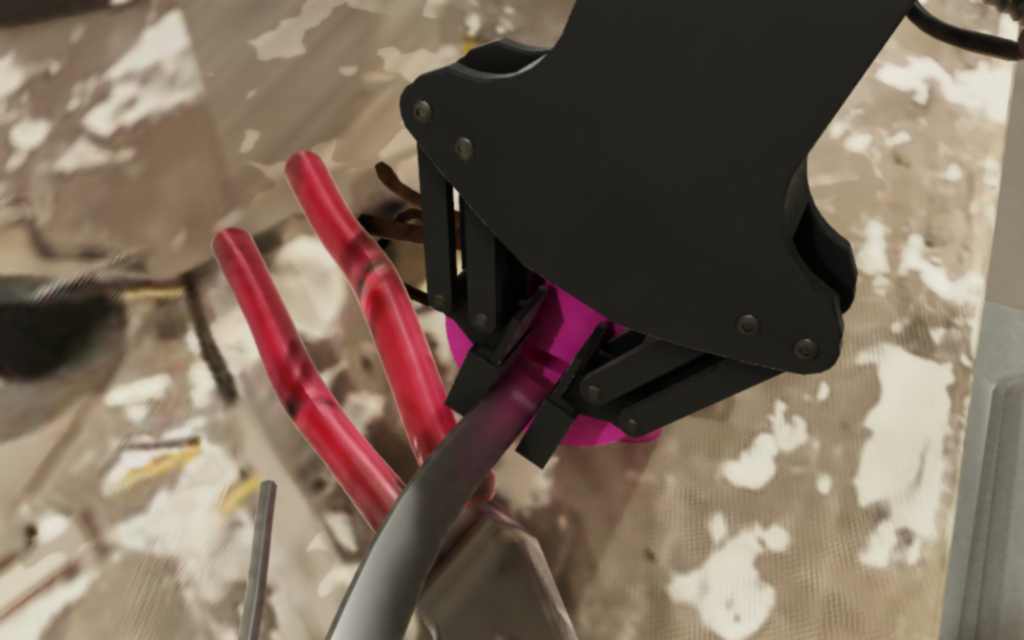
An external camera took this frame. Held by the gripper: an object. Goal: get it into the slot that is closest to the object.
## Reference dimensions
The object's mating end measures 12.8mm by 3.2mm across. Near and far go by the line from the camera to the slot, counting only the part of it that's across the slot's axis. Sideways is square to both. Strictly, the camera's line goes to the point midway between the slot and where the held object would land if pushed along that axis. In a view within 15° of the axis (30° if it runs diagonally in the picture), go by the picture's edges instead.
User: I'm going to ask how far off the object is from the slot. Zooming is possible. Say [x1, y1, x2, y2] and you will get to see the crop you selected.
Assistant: [410, 300, 630, 520]
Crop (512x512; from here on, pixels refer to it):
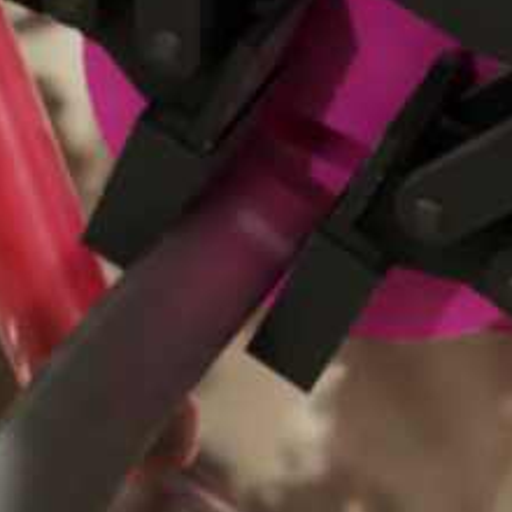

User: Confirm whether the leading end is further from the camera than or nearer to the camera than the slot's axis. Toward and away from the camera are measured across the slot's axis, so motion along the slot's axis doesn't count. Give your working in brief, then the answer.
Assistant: Leading end at (276, 189), slot at (310, 136)
Gap along the axis ≈ 5.5 mm
Pushed straight in, it lands at (299, 159)
Its miss has a component of 25.4 px further from the camera
Scale that way ≈ 6.57 px/mm
Offset = 25.4 / 6.57 = 3.9 mm
Answer: Further

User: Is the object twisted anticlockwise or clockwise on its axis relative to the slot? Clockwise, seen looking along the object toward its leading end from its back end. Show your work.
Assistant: Across its leading end, its midline runs from (228, 157) to (324, 221)
Matched to the slot, that would run from (224, 167) to (329, 211)
So it's rolled about 14° clockwise
Answer: Clockwise

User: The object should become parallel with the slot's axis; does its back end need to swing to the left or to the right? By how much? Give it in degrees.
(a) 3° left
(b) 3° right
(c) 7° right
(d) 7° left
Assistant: a

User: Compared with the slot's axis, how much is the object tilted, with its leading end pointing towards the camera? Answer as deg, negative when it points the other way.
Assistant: -8

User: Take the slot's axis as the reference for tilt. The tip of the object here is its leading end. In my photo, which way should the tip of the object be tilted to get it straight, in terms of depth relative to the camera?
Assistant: Toward the camera

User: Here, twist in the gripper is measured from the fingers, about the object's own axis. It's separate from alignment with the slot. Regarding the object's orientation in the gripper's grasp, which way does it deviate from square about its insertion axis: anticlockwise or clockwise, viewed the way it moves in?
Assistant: Clockwise
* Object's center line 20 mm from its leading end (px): (204, 302)
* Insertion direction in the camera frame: [0.46, -0.54, 0.71]
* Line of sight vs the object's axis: 40°
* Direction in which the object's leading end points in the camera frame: [0.36, -0.48, 0.80]
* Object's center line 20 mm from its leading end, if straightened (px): (185, 311)
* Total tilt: 8°
